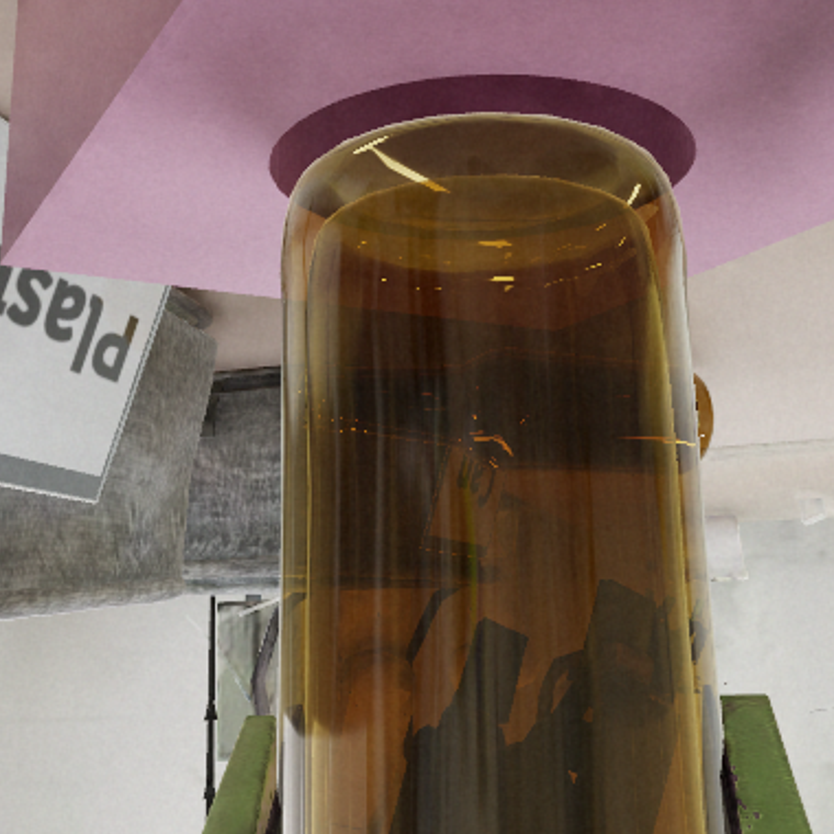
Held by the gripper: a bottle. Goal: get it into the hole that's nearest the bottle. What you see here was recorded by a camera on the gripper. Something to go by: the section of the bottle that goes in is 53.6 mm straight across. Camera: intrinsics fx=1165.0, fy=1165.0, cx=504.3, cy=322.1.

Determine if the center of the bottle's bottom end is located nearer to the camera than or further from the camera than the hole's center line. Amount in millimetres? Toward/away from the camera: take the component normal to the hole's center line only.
2.5 mm nearer
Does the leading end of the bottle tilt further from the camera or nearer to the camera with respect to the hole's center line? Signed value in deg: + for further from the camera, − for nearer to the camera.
0
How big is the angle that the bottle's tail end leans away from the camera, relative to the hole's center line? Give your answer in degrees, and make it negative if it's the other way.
0
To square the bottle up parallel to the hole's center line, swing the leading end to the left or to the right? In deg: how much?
0°
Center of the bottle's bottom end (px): (480, 181)
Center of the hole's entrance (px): (483, 171)
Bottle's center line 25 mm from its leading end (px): (487, 360)
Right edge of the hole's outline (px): (694, 162)
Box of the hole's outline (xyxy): [270, 74, 696, 239]
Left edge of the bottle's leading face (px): (302, 188)
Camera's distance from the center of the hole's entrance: 16.3 cm
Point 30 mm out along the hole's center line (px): (492, 383)
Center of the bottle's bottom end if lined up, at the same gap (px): (484, 188)
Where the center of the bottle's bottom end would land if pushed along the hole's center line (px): (479, 164)
